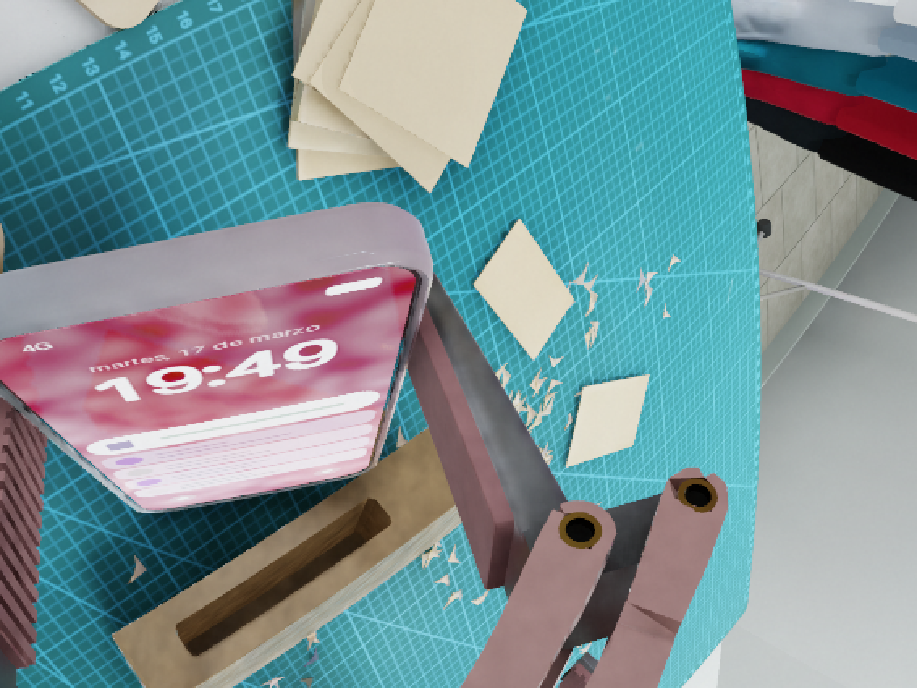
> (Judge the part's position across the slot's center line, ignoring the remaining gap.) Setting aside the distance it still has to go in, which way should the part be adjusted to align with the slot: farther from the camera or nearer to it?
Nearer
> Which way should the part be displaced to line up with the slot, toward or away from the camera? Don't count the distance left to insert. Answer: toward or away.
toward
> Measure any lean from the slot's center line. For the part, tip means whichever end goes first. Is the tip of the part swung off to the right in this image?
Yes.
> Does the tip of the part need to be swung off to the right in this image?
No.
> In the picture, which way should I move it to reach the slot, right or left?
right
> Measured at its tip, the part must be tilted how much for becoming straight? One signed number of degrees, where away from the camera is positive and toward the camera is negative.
-12°
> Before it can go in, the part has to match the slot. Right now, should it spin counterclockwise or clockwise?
counterclockwise
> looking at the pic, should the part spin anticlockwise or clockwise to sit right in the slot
anticlockwise
